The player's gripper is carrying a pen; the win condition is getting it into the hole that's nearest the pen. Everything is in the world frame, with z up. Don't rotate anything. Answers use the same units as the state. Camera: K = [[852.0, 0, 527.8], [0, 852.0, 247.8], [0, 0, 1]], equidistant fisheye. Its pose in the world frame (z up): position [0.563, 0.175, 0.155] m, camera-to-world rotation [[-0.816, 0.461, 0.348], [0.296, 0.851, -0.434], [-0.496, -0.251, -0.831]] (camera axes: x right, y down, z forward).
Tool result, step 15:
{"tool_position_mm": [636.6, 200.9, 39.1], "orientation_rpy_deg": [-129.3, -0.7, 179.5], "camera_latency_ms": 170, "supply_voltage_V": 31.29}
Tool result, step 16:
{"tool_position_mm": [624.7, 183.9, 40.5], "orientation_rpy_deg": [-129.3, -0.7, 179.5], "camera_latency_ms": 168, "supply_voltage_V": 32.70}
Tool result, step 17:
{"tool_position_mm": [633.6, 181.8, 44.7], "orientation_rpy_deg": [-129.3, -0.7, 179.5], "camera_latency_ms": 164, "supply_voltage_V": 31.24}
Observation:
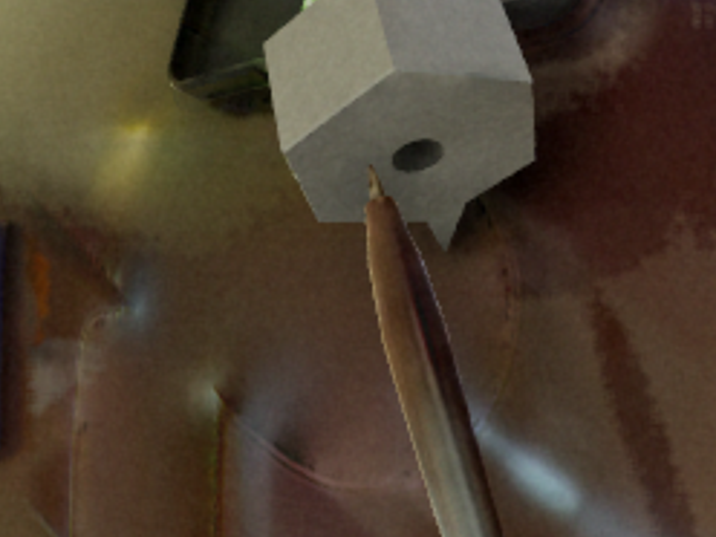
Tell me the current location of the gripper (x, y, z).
[633.6, 181.8, 44.7]
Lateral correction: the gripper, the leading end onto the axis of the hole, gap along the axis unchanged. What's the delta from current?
[-5.5, 0.0, -8.4]
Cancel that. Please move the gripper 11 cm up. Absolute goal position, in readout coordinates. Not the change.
[633.6, 181.8, 154.7]
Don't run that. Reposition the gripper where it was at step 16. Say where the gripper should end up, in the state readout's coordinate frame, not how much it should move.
[624.7, 183.9, 40.5]
